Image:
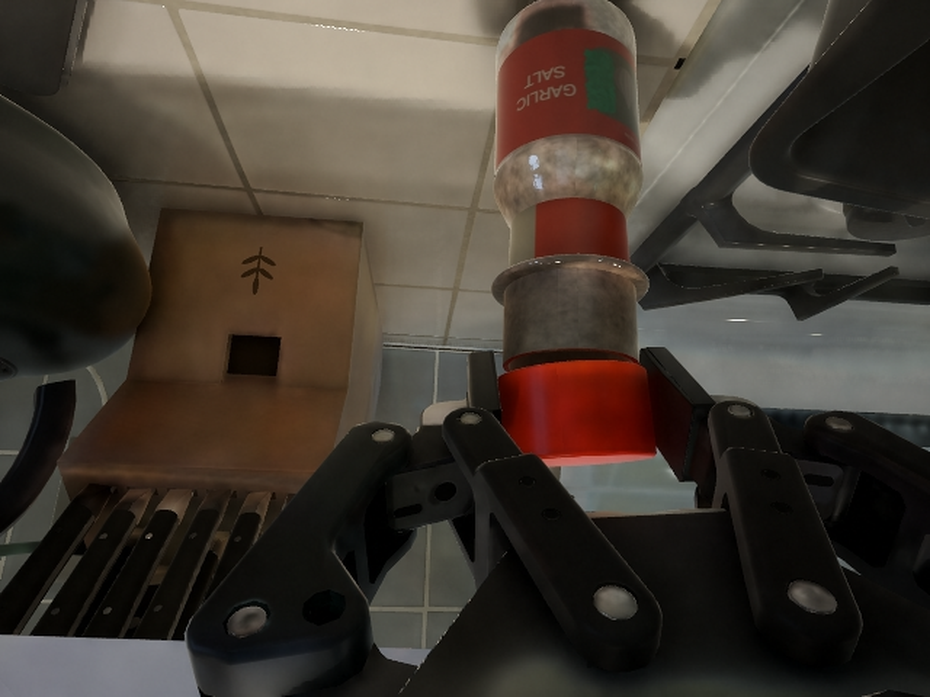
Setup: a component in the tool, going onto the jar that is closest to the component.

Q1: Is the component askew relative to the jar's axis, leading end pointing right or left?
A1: left

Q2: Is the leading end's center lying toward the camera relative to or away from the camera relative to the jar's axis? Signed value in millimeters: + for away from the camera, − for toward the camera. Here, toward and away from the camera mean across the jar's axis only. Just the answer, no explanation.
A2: 2

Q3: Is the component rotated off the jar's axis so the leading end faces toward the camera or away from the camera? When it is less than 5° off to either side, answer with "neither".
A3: neither

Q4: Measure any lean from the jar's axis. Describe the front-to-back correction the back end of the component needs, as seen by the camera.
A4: Leaning toward the camera

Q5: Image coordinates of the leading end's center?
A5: (568, 377)

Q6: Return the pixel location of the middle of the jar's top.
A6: (569, 367)

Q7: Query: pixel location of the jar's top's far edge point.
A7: (570, 382)

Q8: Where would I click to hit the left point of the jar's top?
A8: (502, 367)

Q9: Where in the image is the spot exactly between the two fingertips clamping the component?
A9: (563, 375)

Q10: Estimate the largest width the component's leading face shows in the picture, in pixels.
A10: 154 px

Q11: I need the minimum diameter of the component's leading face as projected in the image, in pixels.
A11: 30 px

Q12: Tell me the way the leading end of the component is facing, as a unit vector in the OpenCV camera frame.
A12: [-0.04, -0.97, 0.26]

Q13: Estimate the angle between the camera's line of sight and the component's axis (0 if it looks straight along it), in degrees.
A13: 79°

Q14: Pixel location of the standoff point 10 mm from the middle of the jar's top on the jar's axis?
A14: (570, 402)

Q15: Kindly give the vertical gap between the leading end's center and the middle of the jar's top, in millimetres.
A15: 2 mm

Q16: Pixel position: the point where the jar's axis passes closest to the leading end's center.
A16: (569, 375)

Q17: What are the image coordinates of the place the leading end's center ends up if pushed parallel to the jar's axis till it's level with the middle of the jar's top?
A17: (568, 369)
